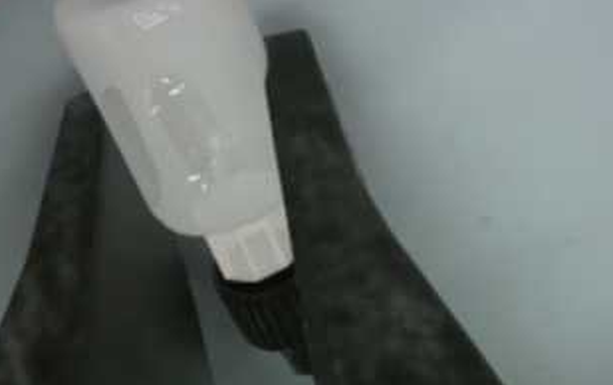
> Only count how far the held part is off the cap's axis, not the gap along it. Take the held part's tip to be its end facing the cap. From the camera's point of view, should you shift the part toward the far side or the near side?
The far side

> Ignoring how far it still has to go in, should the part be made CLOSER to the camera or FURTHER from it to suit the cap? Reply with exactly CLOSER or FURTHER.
FURTHER

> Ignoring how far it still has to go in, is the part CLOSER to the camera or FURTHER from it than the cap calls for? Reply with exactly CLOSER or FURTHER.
CLOSER

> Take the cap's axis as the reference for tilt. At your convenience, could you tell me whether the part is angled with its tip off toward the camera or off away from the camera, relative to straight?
Toward

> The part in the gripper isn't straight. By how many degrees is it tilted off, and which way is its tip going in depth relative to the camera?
4°, tip toward the camera

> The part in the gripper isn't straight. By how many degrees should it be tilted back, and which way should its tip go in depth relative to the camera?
4°, tip away from the camera
